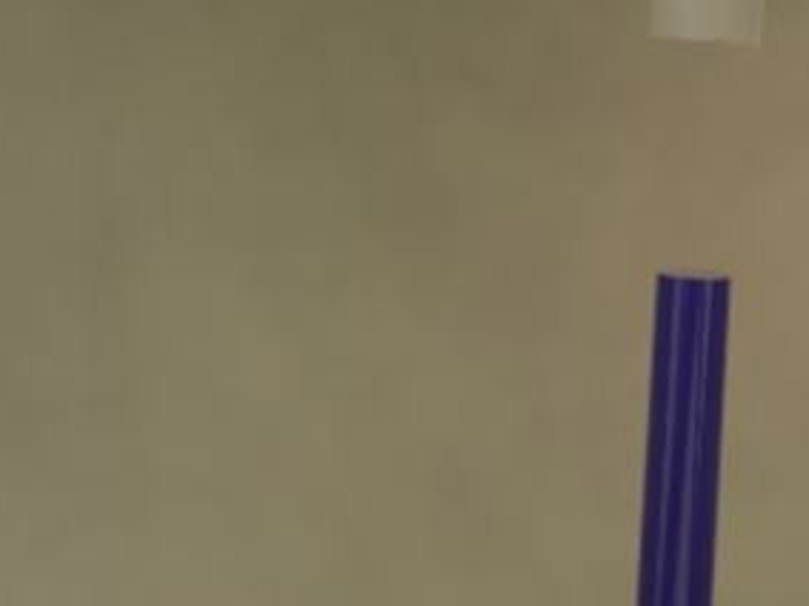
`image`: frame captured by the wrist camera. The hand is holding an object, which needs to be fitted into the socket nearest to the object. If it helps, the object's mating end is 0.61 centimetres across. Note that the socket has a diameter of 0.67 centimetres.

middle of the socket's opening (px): (704, 40)
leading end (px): (693, 274)
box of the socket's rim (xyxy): [658, 37, 750, 42]
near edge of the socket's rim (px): (704, 40)
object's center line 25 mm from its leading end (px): (676, 577)
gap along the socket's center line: 18 mm
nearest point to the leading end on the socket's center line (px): (691, 283)
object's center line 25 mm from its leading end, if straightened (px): (678, 565)
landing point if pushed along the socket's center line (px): (706, 40)
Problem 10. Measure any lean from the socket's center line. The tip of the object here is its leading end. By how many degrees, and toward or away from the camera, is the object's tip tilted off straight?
5.3 degrees, away from the camera.
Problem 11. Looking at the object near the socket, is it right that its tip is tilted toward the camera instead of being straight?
No
